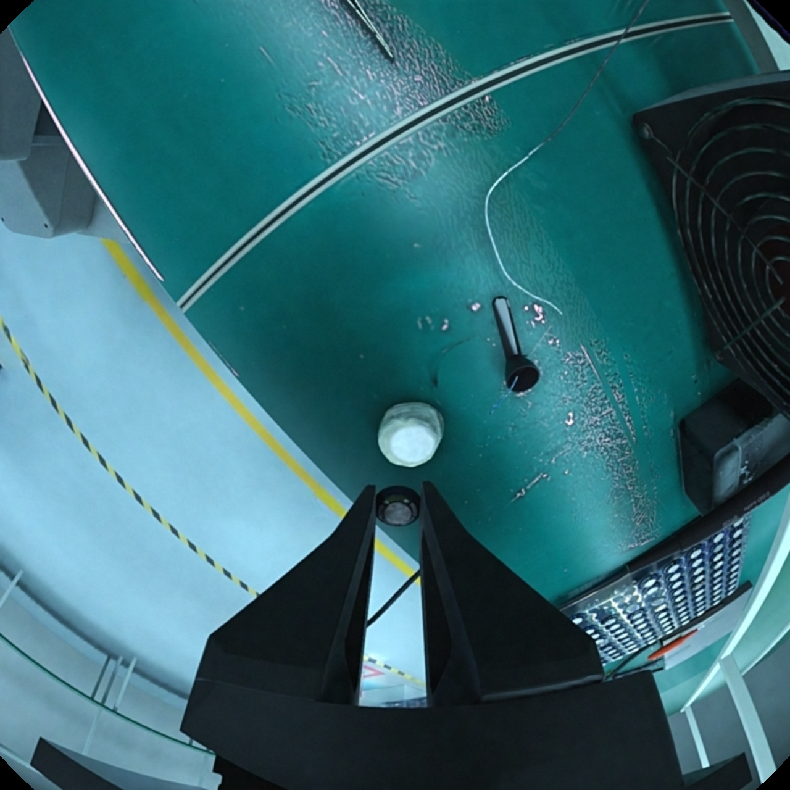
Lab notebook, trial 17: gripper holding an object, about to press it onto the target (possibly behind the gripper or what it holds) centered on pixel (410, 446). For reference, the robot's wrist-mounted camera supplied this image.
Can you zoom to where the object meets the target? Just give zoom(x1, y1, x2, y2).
zoom(320, 400, 490, 570)
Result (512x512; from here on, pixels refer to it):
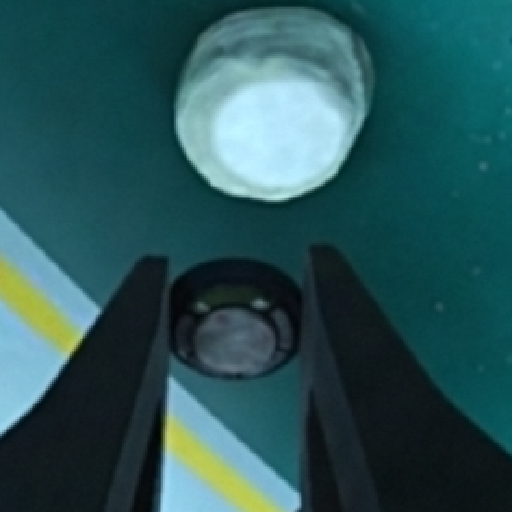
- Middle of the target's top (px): (272, 139)
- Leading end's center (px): (234, 312)
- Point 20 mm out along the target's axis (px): (275, 241)
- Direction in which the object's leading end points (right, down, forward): [0.02, -0.42, 0.91]
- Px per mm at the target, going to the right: 7.7
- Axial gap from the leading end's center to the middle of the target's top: 30 mm
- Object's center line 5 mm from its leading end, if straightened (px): (234, 345)
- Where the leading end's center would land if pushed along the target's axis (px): (236, 149)
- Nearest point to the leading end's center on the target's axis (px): (278, 302)

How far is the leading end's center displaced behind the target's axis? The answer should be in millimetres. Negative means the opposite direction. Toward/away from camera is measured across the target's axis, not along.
1

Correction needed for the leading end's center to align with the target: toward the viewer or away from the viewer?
Toward

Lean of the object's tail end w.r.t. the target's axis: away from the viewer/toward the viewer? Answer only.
Toward
